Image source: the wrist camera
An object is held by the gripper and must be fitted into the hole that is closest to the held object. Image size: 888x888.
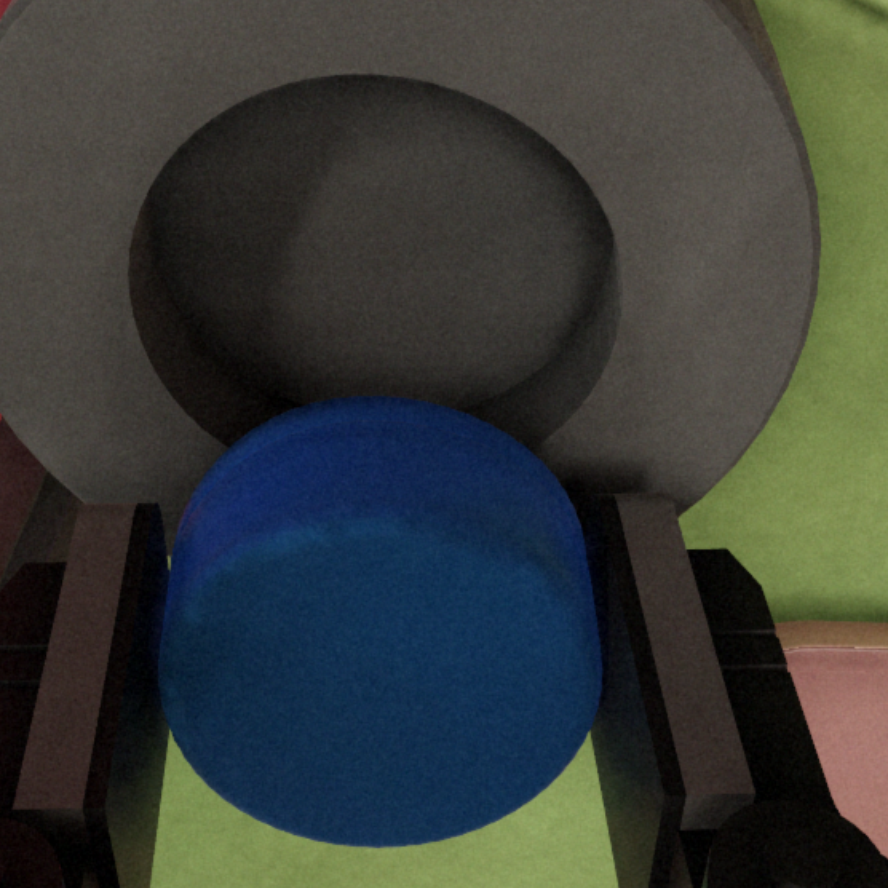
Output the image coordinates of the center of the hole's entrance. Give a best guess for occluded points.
(372,305)
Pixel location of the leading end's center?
(378,569)
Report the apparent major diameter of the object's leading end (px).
410 px
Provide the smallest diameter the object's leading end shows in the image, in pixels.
331 px
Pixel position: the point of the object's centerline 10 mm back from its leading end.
(379,633)
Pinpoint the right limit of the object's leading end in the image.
(582,582)
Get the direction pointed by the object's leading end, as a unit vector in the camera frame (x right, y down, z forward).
[0.00, -0.55, 0.83]
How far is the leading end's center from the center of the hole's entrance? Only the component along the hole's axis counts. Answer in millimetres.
3 mm
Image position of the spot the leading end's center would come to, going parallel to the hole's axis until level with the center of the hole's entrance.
(380,545)
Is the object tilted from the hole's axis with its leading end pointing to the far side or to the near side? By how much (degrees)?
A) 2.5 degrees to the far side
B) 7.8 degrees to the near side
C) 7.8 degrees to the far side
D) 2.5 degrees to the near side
C
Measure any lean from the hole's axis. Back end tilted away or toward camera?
toward
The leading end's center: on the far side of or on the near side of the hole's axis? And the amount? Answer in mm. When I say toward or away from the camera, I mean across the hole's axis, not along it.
Far side, 29 mm
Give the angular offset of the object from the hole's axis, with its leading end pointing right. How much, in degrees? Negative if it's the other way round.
-3.0
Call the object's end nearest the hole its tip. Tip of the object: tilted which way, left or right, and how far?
3.0° to the left
